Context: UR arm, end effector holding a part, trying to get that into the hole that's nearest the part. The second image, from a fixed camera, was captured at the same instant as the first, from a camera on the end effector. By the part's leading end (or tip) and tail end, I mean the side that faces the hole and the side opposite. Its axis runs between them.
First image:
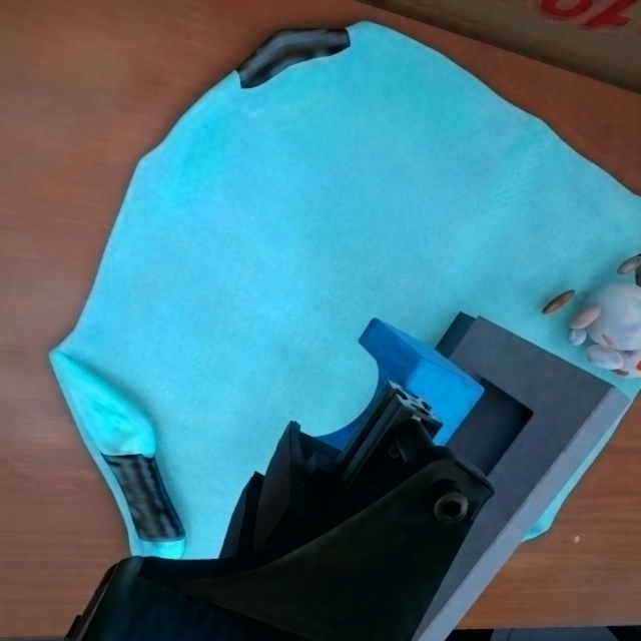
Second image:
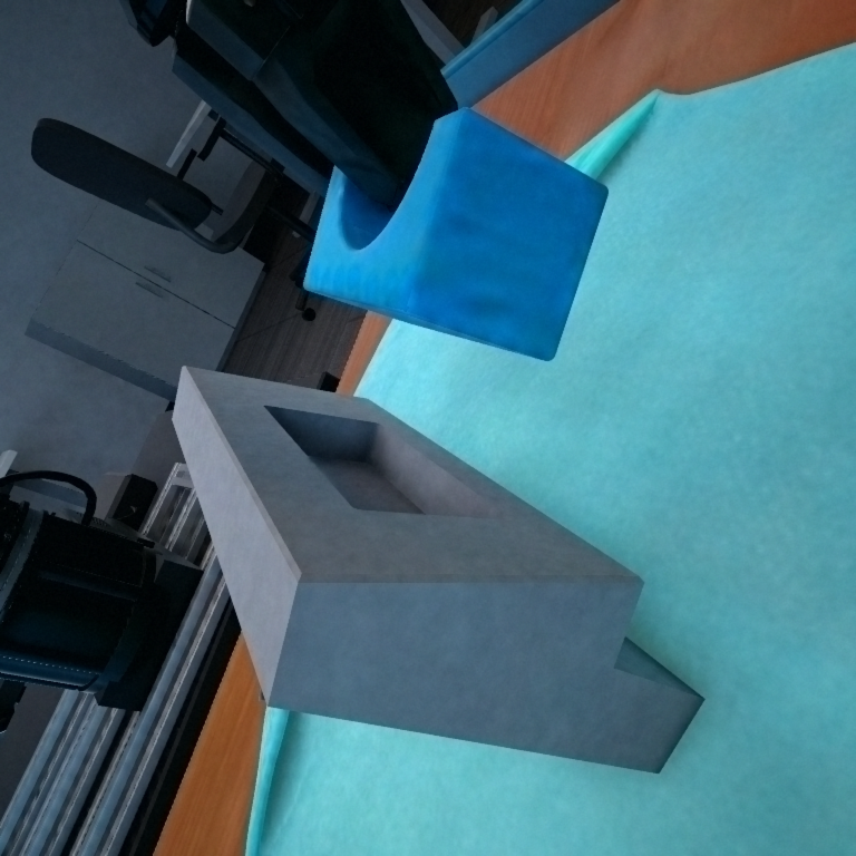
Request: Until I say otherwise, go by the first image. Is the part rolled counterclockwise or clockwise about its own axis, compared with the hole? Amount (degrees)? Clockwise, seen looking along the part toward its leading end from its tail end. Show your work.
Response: Across its leading end, its midline runs from (359, 500) to (456, 365)
Matched to the hole, that would run from (360, 502) to (454, 364)
So it's rolled about 2° clockwise
So: 2 deg clockwise
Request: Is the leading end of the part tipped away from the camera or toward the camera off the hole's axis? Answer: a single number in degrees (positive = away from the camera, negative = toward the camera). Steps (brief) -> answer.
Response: Leading end at (406, 435)
20 mm back along its center line: (364, 420)
If it were straight, that would be at (366, 421)
The difference has a component of 2.4 px away from the camera
At about 2.27 px/mm, that's 2.4 / 2.27 = 1.1 mm
Its tail end leans asin(1.1 / 20) = 3° that way, so its leading end points toward the camera
So: -3
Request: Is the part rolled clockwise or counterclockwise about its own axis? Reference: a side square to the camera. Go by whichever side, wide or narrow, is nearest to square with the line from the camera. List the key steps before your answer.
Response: Across its leading end, its midline runs from (359, 500) to (456, 365)
Square to the camera, that would run from (380, 523) to (430, 354)
So it's rolled about 24° clockwise
So: Clockwise
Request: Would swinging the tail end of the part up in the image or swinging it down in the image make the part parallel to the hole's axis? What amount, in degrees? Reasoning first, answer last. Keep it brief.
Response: Leading end at (406, 435)
20 mm back along its center line: (364, 420)
If it were straight, that would be at (366, 421)
The difference has a component of 0.4 px up in the image
At about 3.21 px/mm, that's 0.4 / 3.21 = 0.1 mm
Its tail end leans asin(0.1 / 20) = 0° that way
So: 0 deg
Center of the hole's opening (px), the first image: (452, 453)
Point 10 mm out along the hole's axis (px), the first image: (437, 448)
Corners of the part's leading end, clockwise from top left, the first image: (430, 345), (487, 389), (379, 535), (342, 471)
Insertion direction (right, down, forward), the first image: [0.74, 0.38, 0.56]
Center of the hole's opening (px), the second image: (370, 454)
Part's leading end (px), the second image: (408, 320)
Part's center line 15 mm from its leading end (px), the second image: (430, 245)
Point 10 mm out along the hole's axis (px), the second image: (382, 408)
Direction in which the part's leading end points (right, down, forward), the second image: [-0.30, 0.94, 0.14]
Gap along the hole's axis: 28.5 mm
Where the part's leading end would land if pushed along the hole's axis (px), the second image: (372, 455)
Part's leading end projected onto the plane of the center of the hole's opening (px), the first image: (452, 451)
